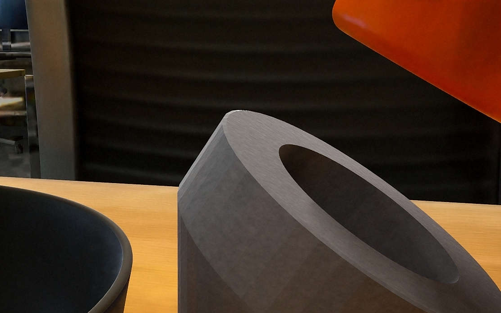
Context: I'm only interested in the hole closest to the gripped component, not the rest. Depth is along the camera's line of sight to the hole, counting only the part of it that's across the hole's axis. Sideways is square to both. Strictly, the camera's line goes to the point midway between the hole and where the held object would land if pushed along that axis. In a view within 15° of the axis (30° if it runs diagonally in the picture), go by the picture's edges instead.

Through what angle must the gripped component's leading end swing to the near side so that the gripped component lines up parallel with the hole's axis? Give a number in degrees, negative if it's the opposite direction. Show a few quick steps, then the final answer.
If it were straight, the gripped component would be seen about 87° from end-on
It's seen about 89° from end-on
Its rear end leans 89 - 87 = 2° to the far side, so its leading end points to the near side
Answer: -2
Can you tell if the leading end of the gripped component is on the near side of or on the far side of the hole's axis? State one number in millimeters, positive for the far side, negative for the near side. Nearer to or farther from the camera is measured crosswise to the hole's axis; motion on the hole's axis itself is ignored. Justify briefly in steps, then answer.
Leading end at (421, 76), hole at (368, 208)
Gap along the axis ≈ 41.8 mm
Pushed straight in, it lands at (326, 202)
Its miss has a component of 19.7 px to the near side
Scale that way ≈ 0.85 px/mm
Offset = 19.7 / 0.85 = 23.2 mm
Answer: -23.2
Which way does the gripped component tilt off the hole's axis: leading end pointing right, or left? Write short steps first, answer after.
Leading end at (421, 76)
20 mm back along its center line: (466, 5)
If it were straight, that would be at (471, 8)
The difference has a component of 6.2 px left
At about 4.09 px/mm, that's 6.2 / 4.09 = 1.5 mm
Its rear end leans asin(1.5 / 20) = 4° that way, so its leading end points right
Answer: Right
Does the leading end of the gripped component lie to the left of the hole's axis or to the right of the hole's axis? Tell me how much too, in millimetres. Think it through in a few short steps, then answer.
Leading end at (421, 76), hole at (368, 208)
Gap along the axis ≈ 41.8 mm
Pushed straight in, it lands at (326, 202)
Its miss has a component of 37.5 px left
Scale that way ≈ 3.49 px/mm
Offset = 37.5 / 3.49 = 10.7 mm
Answer: Left, 10.7 mm
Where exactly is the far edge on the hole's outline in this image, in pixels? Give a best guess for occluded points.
(379, 190)
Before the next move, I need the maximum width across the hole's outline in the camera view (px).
222 px
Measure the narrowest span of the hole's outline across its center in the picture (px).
51 px
